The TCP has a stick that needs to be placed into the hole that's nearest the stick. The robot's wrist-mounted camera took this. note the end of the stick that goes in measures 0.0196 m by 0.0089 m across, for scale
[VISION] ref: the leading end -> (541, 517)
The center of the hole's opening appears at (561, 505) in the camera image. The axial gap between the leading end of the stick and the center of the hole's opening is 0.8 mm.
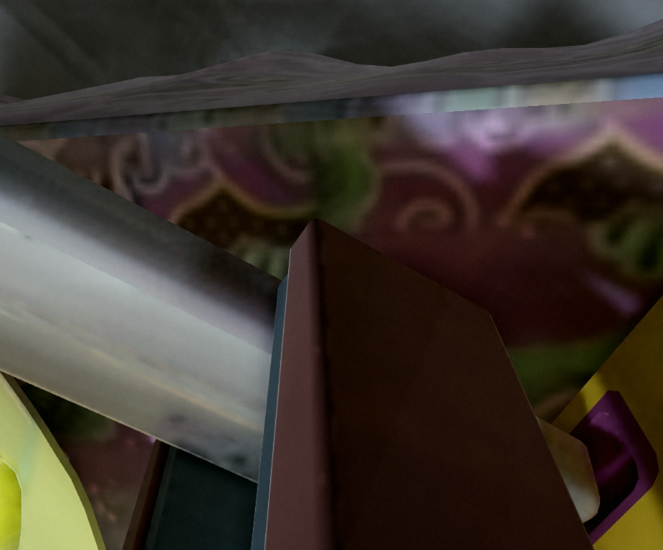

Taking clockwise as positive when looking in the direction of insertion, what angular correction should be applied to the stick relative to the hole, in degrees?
-9°

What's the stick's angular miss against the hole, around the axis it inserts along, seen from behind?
9 degrees clockwise

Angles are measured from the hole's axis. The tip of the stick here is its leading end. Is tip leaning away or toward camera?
away

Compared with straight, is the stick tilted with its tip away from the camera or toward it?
It's tilted with its tip away from the camera.

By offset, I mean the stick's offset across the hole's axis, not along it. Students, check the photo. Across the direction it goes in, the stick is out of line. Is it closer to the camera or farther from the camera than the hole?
Farther

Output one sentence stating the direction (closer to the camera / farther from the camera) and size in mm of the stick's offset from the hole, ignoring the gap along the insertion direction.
The stick is 1.8 mm farther from the camera.

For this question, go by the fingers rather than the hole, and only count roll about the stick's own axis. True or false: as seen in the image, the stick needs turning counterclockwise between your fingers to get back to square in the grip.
True

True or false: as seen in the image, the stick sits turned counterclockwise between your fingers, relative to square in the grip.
False

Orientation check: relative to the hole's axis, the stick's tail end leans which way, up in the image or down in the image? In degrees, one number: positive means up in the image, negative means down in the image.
6

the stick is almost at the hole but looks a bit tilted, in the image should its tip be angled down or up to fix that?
its tip should be angled up.

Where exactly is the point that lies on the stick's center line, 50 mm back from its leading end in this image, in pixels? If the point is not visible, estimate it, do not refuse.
(128, 313)

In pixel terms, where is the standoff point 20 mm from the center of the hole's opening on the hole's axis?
(404, 448)

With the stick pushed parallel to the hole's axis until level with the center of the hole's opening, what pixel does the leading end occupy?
(547, 520)
